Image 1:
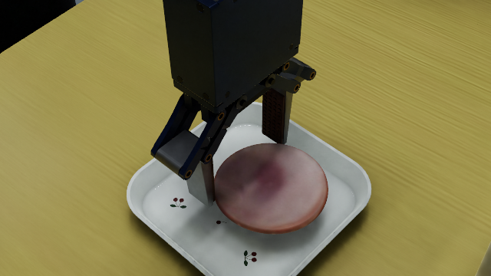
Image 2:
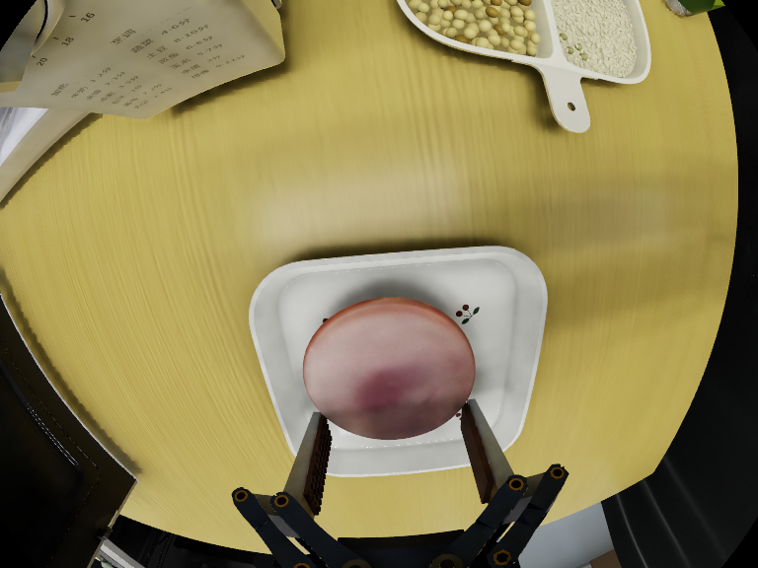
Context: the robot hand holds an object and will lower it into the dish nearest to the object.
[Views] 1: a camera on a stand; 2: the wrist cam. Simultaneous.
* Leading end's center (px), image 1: (270, 187)
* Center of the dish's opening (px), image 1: (248, 187)
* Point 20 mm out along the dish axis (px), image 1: (248, 171)
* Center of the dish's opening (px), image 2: (406, 392)
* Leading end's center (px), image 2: (390, 377)
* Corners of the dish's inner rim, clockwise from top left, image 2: (241, 273), (548, 248), (511, 455), (303, 474)
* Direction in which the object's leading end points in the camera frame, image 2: [0.00, -0.32, 0.95]
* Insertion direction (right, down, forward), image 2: [-0.01, -0.32, 0.95]
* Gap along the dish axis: 5.3 mm
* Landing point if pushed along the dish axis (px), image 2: (389, 371)
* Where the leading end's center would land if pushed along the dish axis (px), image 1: (270, 192)

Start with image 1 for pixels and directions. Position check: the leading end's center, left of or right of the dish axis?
Right

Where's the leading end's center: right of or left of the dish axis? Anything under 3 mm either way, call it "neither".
Right

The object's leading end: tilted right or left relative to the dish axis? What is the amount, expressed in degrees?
Left, 1 degree

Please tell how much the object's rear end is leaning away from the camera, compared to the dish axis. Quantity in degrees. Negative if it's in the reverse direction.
1

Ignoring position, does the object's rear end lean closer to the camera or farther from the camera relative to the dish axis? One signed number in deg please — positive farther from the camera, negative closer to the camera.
1

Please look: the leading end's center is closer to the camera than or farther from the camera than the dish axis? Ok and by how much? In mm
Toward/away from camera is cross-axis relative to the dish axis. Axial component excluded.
Closer, 4.4 mm

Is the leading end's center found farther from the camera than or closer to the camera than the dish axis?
Closer

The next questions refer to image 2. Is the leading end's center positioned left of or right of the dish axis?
Left
